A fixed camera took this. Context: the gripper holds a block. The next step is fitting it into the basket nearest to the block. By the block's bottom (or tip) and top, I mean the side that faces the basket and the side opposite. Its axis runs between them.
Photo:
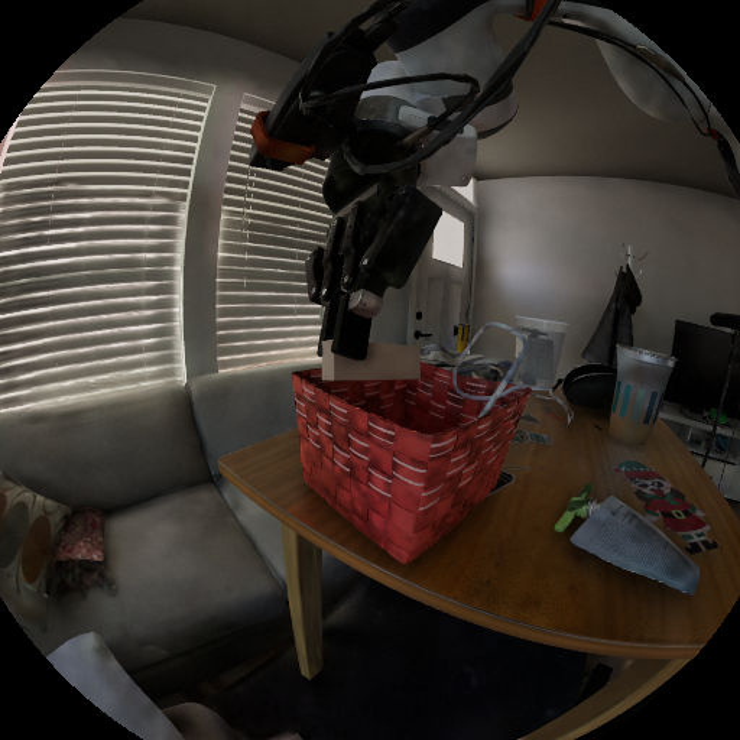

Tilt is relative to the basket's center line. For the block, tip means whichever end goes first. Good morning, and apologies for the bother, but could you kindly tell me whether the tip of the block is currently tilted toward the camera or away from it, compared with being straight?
Toward

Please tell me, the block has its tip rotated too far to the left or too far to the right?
Too far to the right.

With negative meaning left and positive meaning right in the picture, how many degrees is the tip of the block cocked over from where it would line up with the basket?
5°

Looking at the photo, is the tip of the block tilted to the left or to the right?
To the right.

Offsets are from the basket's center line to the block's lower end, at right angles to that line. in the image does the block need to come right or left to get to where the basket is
right
